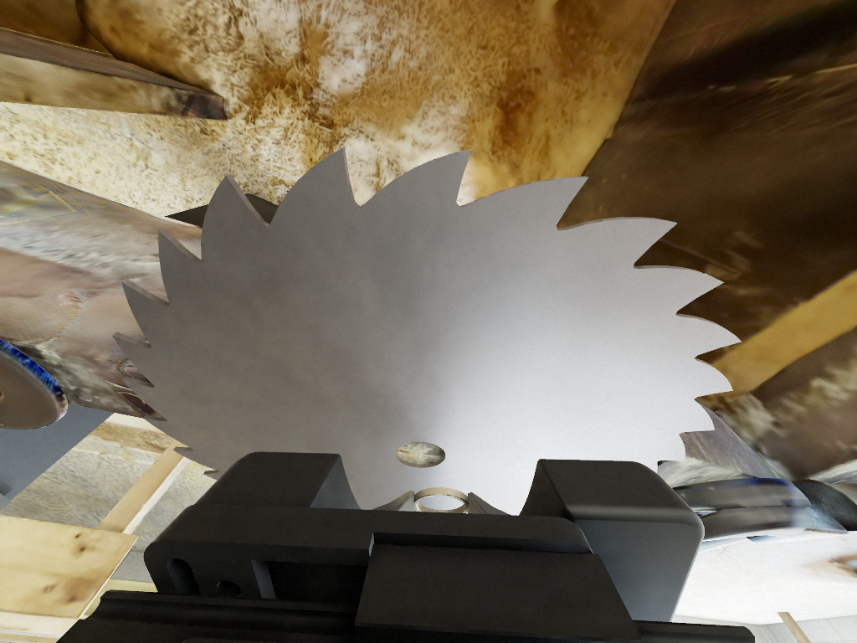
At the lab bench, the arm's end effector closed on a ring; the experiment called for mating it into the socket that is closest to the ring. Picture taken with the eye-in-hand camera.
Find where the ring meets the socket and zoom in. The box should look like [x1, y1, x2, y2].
[380, 410, 530, 560]
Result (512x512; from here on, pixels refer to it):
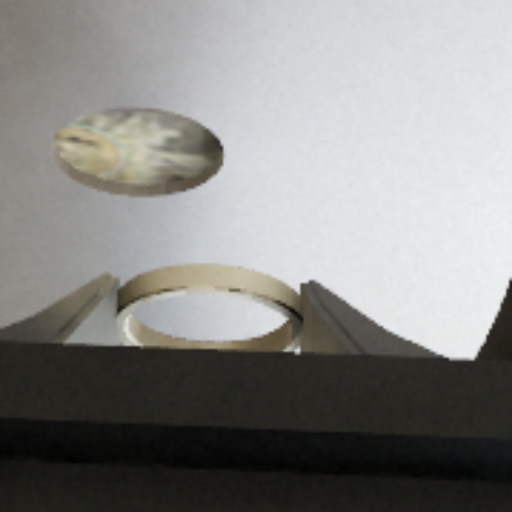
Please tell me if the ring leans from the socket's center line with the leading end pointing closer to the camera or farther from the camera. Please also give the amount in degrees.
farther, 1°
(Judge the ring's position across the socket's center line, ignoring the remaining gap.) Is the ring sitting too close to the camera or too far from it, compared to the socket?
Too far
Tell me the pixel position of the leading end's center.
[209, 307]
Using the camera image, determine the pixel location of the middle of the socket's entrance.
[137, 154]
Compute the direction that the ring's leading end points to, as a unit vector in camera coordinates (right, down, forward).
[0.04, -0.56, 0.83]
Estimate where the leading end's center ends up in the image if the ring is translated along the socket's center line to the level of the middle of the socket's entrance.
[207, 169]
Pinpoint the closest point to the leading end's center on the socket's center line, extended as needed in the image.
[130, 293]
